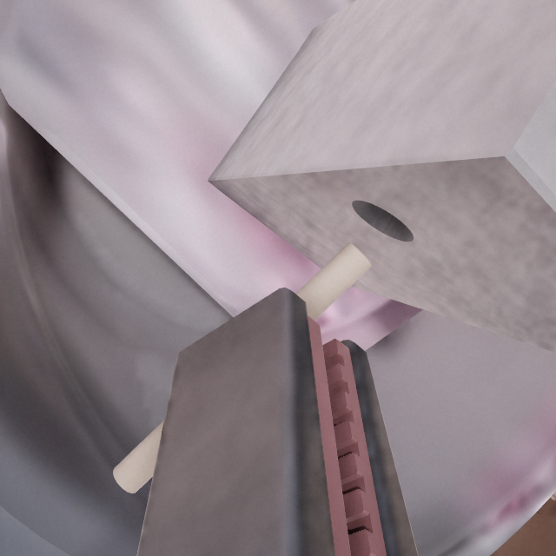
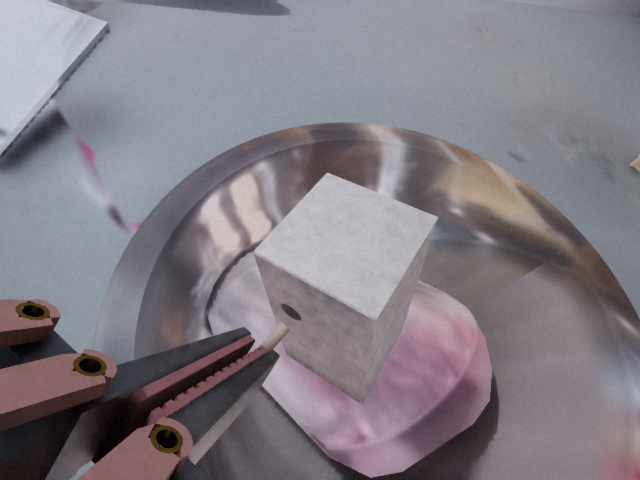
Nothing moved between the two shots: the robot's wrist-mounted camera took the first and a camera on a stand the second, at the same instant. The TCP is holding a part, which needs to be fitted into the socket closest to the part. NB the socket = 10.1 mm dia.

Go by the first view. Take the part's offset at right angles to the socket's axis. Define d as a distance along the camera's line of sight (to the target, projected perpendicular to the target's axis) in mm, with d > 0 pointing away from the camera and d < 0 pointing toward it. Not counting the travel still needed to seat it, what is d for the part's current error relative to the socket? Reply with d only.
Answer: 2.2

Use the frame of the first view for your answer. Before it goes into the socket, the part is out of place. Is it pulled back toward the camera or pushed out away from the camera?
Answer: Pushed out

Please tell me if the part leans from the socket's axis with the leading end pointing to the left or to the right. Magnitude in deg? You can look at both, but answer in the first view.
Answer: 13° right

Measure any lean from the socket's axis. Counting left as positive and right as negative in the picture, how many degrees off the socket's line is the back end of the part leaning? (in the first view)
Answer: 13°

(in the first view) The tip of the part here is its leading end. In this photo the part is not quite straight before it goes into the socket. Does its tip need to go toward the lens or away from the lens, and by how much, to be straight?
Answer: Away from the lens, 5°

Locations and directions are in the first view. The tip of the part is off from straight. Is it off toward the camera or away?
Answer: toward
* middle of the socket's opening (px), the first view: [382, 221]
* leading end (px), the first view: [359, 254]
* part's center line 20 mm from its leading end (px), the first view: [261, 348]
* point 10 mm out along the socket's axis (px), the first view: [344, 279]
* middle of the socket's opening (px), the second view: [290, 312]
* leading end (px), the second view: [285, 326]
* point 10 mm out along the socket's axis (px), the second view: [275, 332]
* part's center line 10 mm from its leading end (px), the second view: [267, 345]
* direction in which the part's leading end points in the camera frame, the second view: [0.65, -0.70, 0.28]
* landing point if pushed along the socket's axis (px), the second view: [293, 315]
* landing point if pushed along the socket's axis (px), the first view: [379, 224]

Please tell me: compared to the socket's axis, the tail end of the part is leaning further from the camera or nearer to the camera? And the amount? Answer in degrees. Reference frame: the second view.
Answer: 13° further

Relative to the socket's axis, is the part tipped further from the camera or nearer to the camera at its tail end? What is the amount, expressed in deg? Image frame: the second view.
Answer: 13° further

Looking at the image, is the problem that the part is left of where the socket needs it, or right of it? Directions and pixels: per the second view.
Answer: It's right of it.

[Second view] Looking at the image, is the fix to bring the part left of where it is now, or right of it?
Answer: The fix is to bring it left.

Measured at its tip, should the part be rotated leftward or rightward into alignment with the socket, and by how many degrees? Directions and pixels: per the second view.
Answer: Leftward, 4°
